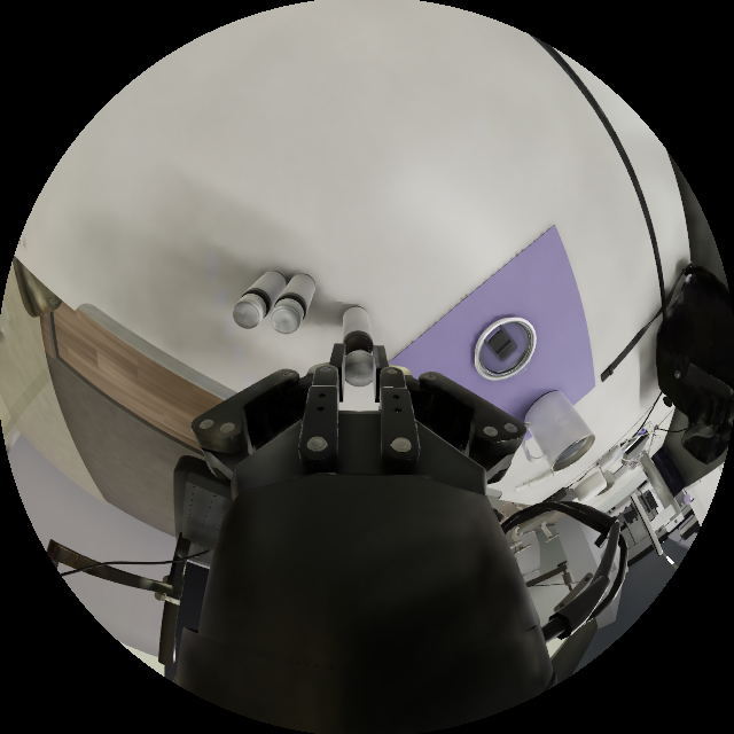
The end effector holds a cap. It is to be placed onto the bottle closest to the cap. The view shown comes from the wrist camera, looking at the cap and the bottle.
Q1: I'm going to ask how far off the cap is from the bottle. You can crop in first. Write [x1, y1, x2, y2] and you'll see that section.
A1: [290, 310, 410, 430]
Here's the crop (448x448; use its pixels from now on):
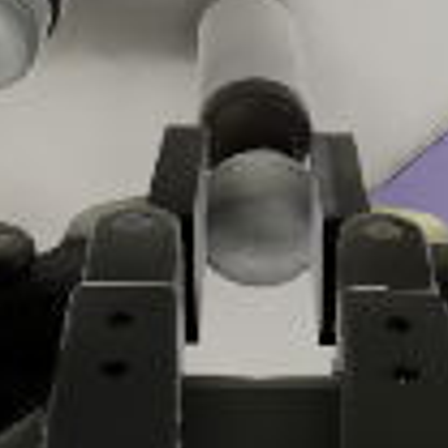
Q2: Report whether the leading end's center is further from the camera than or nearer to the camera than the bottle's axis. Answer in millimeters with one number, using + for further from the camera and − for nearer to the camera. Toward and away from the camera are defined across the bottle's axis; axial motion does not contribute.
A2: -1.9
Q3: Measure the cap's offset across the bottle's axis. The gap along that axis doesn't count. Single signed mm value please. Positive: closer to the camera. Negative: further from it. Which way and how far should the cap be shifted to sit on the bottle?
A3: -1.9
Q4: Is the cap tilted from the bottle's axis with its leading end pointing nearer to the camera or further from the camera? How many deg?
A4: 2 deg nearer
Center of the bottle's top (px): [256, 165]
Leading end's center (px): [260, 198]
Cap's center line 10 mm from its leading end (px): [260, 232]
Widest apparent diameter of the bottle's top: 82 px
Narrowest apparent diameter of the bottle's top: 68 px
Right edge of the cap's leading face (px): [319, 195]
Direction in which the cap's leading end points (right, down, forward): [-0.01, -0.61, 0.79]
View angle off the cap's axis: 37 deg
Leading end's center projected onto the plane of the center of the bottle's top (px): [257, 157]
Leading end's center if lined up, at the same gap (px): [259, 206]
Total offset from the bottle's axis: 1.9 mm
